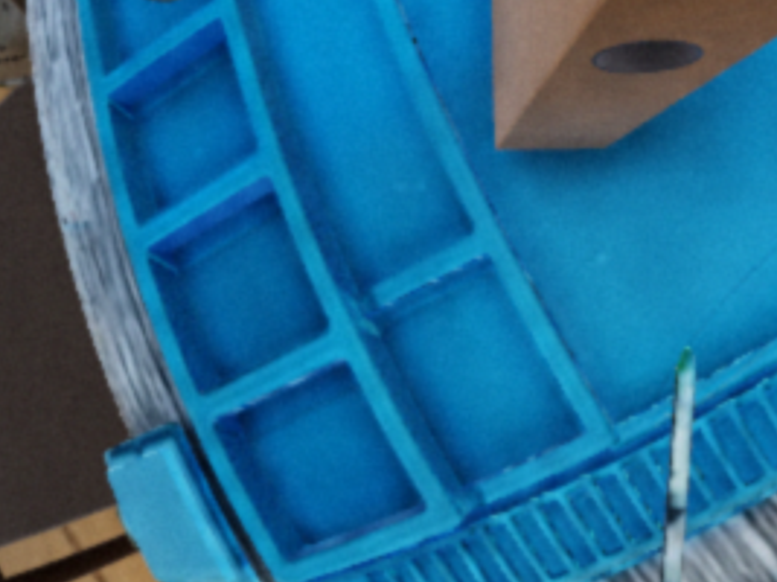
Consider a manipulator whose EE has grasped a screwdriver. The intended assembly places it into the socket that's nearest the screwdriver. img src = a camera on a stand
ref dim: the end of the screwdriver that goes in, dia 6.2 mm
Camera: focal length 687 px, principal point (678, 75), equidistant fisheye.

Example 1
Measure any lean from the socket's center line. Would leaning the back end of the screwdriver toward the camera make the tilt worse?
Yes
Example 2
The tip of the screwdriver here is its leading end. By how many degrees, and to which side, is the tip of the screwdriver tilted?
9° to the right
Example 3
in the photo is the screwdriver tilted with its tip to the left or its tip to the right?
right
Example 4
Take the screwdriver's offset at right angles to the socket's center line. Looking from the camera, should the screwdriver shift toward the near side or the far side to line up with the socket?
Near side
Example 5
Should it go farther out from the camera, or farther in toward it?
Farther in toward the camera, 4 mm.
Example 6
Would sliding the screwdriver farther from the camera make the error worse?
Yes
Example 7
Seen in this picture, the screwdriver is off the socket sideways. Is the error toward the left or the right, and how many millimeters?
Toward the right, 2 mm
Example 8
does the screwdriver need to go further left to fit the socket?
yes
